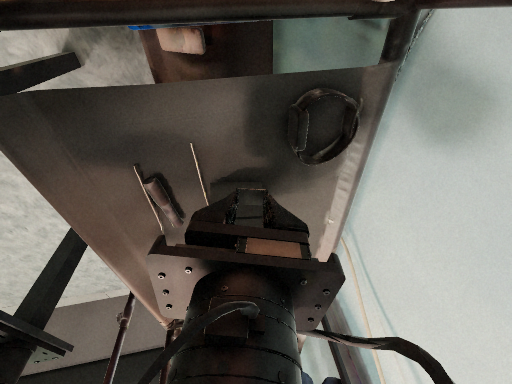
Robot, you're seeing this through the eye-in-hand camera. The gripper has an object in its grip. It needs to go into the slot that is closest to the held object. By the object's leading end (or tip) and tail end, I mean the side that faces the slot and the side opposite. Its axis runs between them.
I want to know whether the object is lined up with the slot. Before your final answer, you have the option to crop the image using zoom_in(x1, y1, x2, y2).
zoom_in(210, 160, 310, 260)
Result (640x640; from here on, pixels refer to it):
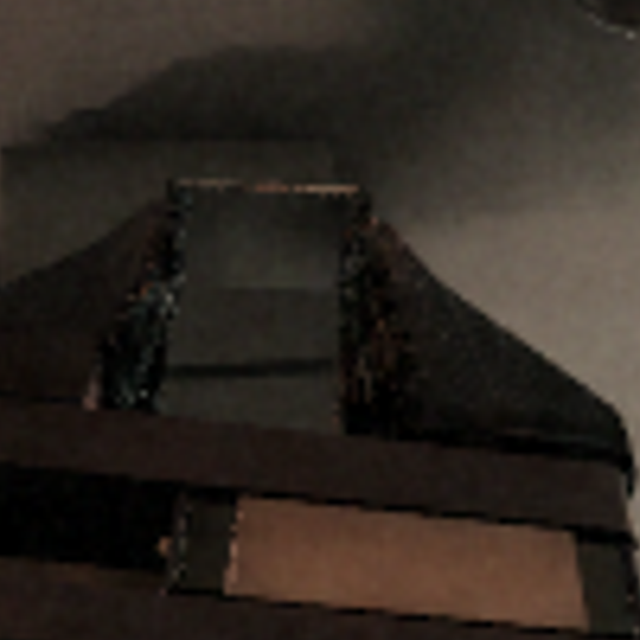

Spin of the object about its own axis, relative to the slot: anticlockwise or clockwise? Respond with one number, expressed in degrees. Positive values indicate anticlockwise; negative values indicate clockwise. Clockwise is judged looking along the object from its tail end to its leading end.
-5

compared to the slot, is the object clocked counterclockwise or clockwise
clockwise

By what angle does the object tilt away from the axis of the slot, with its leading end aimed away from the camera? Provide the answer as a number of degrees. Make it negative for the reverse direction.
0

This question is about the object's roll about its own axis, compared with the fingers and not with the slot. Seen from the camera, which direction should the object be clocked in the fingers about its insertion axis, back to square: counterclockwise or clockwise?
clockwise

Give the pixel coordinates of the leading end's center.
(260, 286)

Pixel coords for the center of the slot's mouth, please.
(252, 369)

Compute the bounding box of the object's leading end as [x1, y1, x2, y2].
[165, 280, 355, 292]

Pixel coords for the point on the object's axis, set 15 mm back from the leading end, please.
(270, 211)

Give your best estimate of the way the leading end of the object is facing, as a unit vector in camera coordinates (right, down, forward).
[-0.11, 0.78, 0.62]

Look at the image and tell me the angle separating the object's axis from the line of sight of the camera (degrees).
48

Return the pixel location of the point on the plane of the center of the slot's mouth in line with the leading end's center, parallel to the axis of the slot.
(250, 371)

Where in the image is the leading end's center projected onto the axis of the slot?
(263, 285)
